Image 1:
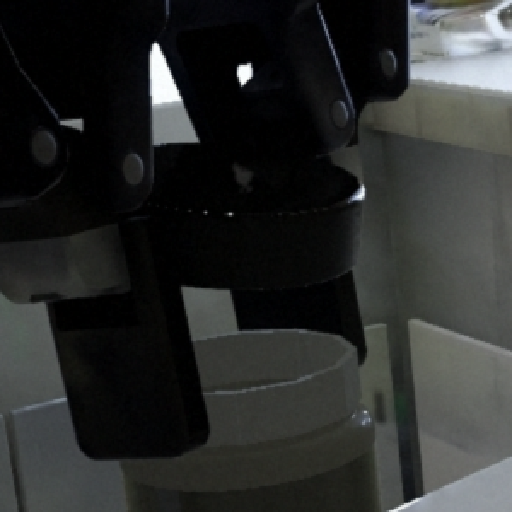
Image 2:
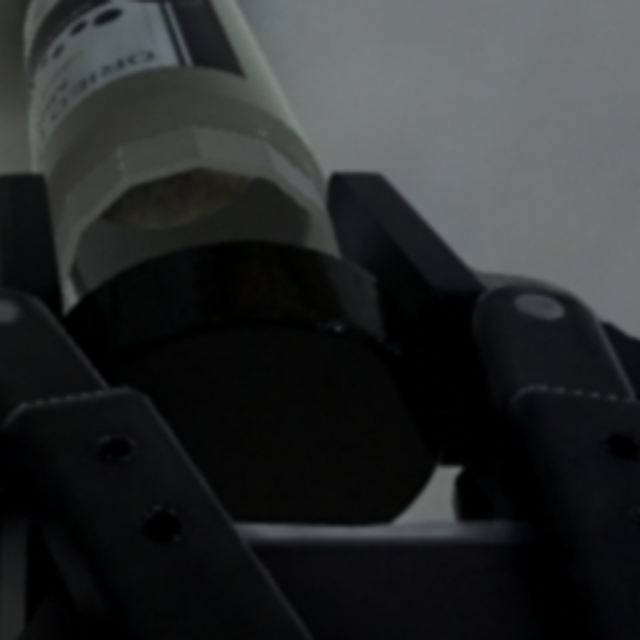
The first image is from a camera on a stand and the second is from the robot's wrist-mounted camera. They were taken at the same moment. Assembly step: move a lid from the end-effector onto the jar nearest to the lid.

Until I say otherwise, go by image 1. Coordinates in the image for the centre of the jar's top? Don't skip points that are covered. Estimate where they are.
(238, 360)
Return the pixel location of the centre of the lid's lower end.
(222, 247)
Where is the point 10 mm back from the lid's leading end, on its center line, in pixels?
(224, 187)
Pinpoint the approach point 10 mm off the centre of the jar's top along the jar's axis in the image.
(231, 301)
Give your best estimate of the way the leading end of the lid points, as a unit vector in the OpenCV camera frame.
[-0.10, 0.94, 0.34]
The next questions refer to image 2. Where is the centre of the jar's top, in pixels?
(199, 285)
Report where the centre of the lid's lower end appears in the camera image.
(224, 377)
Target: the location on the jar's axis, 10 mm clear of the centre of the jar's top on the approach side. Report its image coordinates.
(212, 331)
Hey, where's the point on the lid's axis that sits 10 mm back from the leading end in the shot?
(240, 449)
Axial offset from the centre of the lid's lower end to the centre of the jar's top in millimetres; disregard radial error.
19.1 mm
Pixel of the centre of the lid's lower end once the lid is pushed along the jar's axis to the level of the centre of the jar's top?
(198, 282)
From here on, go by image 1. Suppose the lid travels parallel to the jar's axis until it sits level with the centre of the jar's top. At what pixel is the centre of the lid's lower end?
(235, 360)
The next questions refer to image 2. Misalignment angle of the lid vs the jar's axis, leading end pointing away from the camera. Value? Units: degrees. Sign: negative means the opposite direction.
-10
